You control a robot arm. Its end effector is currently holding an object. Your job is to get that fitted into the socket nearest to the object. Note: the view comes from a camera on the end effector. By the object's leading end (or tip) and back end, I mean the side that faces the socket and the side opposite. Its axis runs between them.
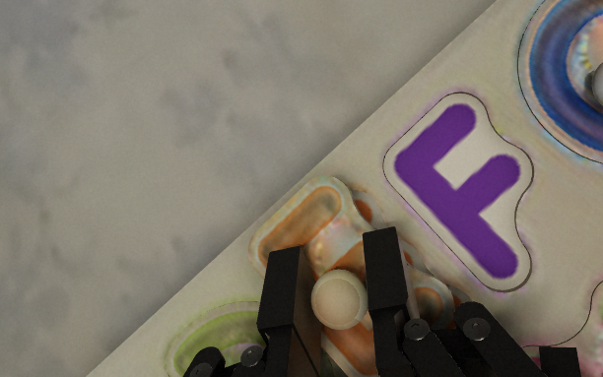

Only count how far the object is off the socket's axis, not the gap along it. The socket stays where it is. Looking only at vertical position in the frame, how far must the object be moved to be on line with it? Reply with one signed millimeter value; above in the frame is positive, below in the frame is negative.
-4.0 mm
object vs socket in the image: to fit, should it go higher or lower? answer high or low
low
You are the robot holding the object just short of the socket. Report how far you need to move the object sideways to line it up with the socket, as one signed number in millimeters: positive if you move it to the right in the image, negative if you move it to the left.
+5.3 mm
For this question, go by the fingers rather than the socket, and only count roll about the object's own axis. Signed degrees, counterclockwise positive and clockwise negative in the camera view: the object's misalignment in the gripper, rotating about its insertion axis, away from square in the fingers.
32°
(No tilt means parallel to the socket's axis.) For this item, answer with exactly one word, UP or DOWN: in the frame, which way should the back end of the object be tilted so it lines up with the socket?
DOWN
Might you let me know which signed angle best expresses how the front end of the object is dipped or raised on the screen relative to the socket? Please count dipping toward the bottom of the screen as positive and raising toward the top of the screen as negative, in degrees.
+3°
